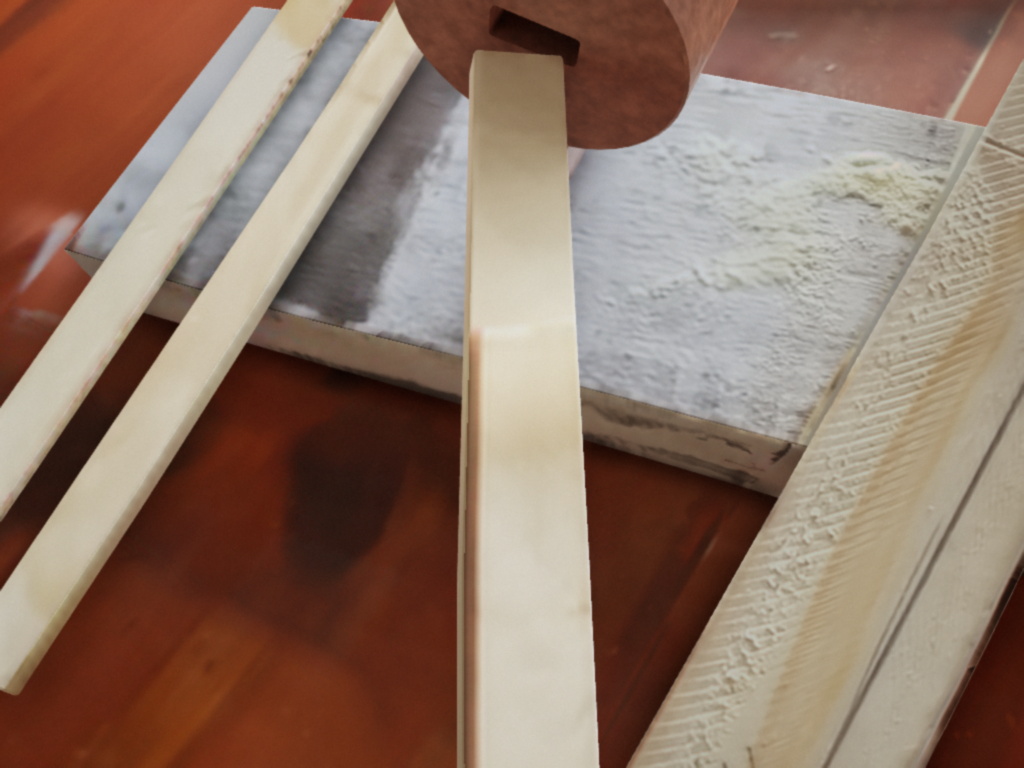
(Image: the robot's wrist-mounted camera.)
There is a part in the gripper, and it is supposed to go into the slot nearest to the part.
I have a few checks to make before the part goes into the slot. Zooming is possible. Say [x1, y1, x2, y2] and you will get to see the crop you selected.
[270, 0, 620, 350]
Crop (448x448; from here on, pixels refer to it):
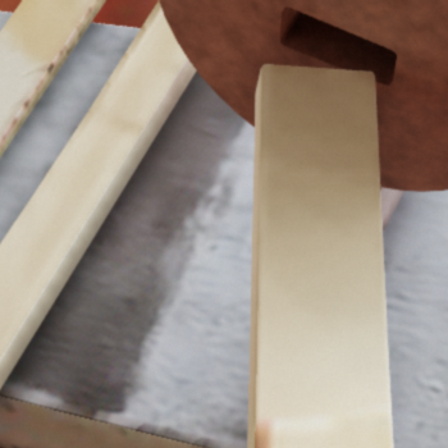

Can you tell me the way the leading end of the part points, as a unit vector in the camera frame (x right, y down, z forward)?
[-0.01, -0.90, 0.44]

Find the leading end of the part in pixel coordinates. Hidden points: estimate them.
(314, 79)

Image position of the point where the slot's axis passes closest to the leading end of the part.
(316, 82)

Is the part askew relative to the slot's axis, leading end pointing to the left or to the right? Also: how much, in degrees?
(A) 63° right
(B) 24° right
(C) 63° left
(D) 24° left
D

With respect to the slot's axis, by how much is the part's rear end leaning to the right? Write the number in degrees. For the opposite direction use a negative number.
24

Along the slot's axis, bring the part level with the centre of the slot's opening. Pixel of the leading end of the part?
(335, 45)

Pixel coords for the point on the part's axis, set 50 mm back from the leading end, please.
(320, 383)

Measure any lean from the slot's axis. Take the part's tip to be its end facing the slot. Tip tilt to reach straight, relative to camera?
12° toward the camera.

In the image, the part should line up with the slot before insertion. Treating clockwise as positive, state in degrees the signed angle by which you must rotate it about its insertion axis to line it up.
-6°

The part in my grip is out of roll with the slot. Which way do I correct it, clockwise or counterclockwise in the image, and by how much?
Counterclockwise, by 6°.

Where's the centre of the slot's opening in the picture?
(337, 48)

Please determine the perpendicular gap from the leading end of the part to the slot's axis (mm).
0.5 mm
